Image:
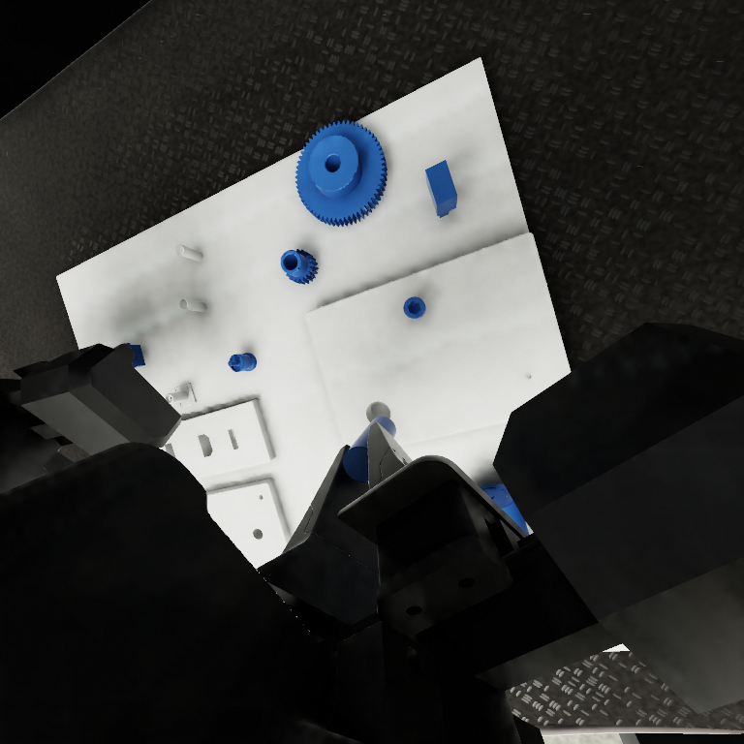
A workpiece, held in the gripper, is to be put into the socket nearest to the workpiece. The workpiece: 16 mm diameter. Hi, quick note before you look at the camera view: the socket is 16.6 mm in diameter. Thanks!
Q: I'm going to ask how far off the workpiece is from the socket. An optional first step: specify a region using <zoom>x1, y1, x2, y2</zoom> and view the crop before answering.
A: <zoom>330, 370, 440, 480</zoom>
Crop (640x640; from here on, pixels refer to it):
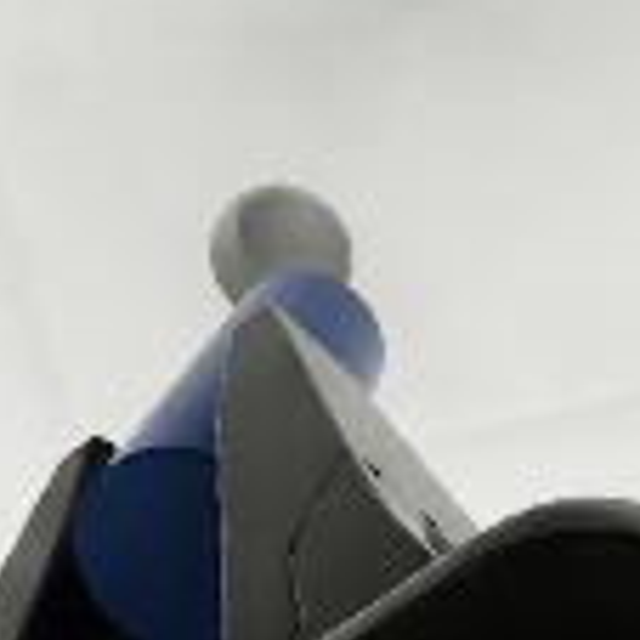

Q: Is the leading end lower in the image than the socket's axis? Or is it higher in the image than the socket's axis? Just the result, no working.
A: lower

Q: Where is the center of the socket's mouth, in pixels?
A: [280, 255]

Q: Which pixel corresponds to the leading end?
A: [306, 347]

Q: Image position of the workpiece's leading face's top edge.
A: [306, 269]

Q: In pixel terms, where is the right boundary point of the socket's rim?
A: [352, 259]

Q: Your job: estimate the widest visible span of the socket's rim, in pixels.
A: 146

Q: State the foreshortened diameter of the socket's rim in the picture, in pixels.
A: 137

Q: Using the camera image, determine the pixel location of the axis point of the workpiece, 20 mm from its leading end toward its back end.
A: [262, 416]

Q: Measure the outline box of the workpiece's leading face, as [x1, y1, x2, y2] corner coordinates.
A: [229, 270, 386, 424]

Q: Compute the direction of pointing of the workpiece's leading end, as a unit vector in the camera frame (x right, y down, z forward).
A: [0.23, -0.12, 0.97]

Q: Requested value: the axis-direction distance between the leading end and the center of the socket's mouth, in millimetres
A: 27.7

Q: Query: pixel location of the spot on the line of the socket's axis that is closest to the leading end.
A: [221, 318]

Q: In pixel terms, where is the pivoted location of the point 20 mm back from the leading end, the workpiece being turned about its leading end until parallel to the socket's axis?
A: [262, 410]

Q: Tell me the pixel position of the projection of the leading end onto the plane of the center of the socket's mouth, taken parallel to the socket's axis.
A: [354, 280]
